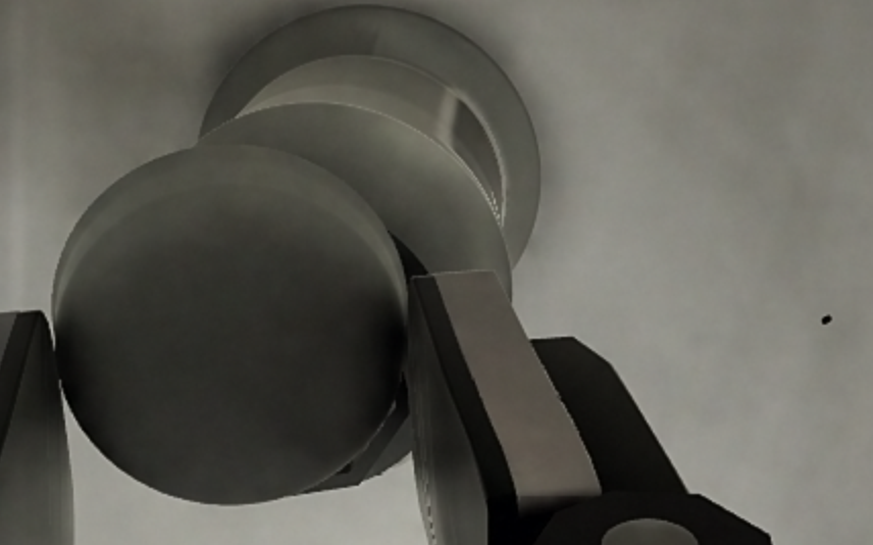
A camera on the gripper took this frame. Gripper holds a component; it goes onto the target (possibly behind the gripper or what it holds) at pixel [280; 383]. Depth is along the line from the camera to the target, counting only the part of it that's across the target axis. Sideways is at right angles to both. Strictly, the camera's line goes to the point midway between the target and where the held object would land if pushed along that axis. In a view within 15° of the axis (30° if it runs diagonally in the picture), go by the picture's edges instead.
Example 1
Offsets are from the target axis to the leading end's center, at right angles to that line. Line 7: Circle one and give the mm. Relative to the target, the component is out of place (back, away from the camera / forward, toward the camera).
Forward, toward the camera, 6.6 mm

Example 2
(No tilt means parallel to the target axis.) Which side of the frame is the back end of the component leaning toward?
Right

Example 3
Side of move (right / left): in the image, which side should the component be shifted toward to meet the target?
Right

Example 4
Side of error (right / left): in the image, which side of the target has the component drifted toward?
Left
